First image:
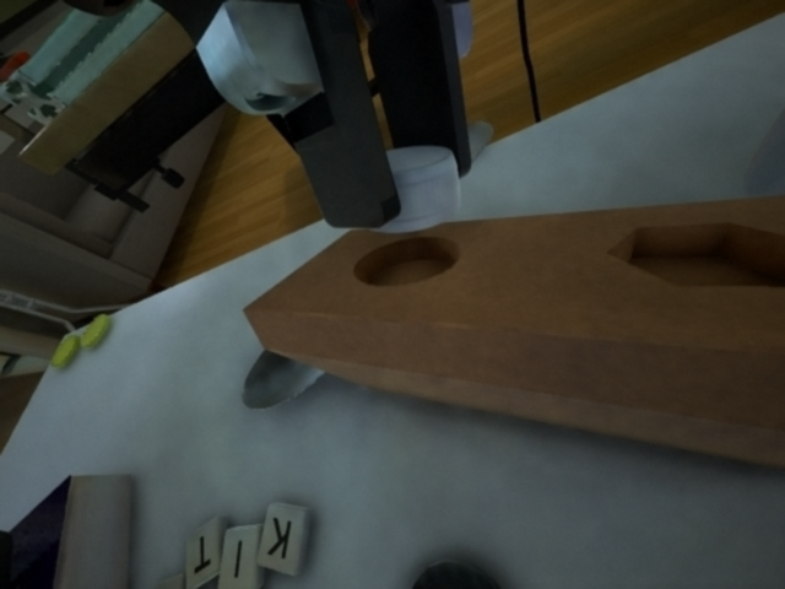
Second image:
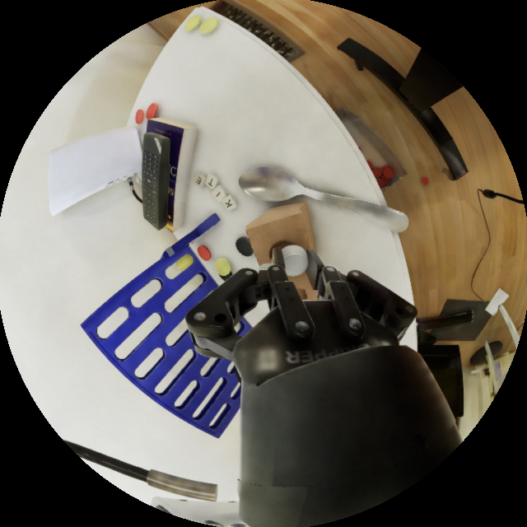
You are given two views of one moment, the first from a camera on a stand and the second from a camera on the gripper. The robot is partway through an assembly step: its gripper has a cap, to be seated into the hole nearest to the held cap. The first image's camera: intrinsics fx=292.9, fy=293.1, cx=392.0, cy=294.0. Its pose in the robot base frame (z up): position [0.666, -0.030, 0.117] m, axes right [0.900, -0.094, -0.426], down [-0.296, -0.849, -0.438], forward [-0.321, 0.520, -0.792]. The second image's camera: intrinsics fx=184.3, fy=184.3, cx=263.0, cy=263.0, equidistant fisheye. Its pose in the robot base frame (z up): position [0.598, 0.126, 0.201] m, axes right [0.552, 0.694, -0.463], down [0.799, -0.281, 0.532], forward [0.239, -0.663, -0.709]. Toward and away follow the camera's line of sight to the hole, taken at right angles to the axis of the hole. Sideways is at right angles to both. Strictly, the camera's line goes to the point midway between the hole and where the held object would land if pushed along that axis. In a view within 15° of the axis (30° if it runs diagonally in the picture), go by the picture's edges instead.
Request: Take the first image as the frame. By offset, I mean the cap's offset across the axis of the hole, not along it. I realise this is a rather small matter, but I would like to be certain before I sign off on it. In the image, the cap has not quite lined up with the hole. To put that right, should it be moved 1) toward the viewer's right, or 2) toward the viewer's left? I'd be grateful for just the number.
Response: 2
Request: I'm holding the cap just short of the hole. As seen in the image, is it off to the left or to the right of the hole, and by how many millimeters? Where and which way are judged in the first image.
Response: To the right, 3.0 mm
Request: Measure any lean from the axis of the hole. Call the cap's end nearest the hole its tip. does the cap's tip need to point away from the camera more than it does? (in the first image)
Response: no
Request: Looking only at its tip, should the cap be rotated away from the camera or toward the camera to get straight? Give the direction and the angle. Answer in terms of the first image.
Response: Toward the camera, 7°
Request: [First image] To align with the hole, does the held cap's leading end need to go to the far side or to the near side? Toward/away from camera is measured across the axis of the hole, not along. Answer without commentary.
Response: near side
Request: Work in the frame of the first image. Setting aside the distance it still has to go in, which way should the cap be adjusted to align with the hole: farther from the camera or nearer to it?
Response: Nearer
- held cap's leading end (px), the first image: (407, 209)
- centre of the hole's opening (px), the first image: (406, 258)
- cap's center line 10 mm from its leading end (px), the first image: (403, 171)
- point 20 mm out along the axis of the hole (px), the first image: (390, 183)
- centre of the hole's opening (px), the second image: (283, 253)
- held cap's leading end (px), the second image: (292, 257)
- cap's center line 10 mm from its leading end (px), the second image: (293, 263)
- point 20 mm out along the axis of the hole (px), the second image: (287, 263)
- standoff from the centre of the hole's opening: 11.6 mm
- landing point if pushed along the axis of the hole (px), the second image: (289, 252)
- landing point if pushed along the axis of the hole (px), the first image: (415, 248)
